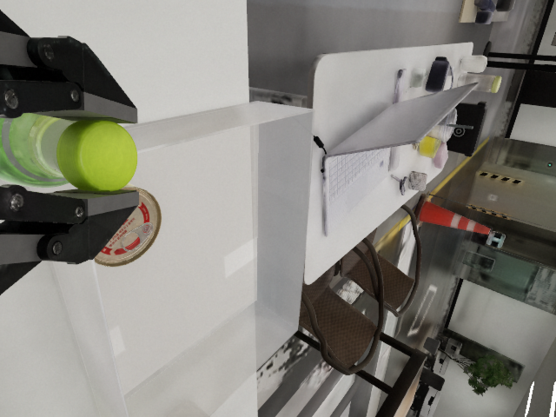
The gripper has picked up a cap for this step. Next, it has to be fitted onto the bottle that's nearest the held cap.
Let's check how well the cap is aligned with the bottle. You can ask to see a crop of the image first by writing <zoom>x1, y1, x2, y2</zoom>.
<zoom>20, 70, 150, 200</zoom>
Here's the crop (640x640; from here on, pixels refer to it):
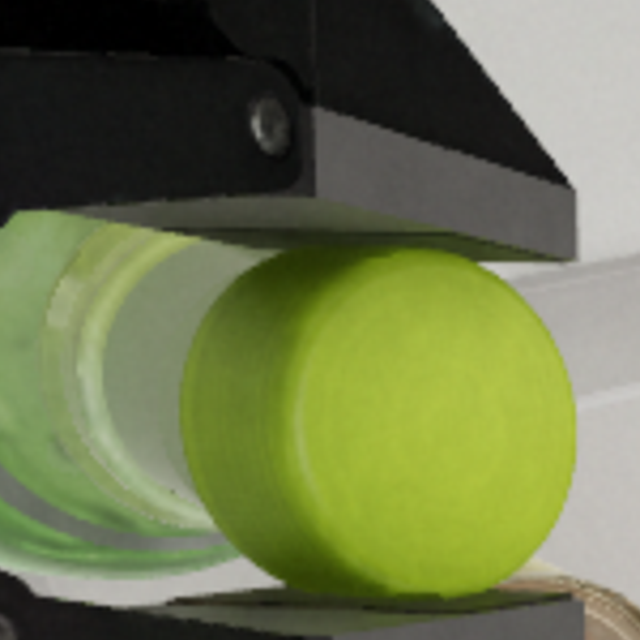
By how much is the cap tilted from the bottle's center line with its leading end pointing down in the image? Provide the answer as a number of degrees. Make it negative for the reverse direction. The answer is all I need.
15
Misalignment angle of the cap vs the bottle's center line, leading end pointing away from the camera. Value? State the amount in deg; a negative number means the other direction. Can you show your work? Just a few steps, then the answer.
Leading end at (349, 424)
10 mm back along its center line: (430, 426)
If it were straight, that would be at (408, 451)
The difference has a component of 11.1 px away from the camera
At about 11.52 px/mm, that's 11.1 / 11.52 = 1.0 mm
Its rear end leans asin(1.0 / 10) = 6° that way, so its leading end points toward the camera
Answer: -6
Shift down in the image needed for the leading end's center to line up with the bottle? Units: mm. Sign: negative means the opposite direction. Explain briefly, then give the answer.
Leading end at (349, 424), bottle at (315, 402)
Gap along the axis ≈ 6.5 mm
Pushed straight on, it lands at (314, 407)
Its miss has a component of 5.9 px down in the image
Scale that way ≈ 11.37 px/mm
Offset = 5.9 / 11.37 = 0.5 mm
Answer: -0.5
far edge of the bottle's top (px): (441, 460)
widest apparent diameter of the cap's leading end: 357 px
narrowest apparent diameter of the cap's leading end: 311 px
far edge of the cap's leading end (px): (485, 490)
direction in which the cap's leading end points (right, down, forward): [-0.90, -0.08, 0.43]
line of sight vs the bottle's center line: 27°
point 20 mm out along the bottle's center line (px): (431, 454)
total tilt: 16°
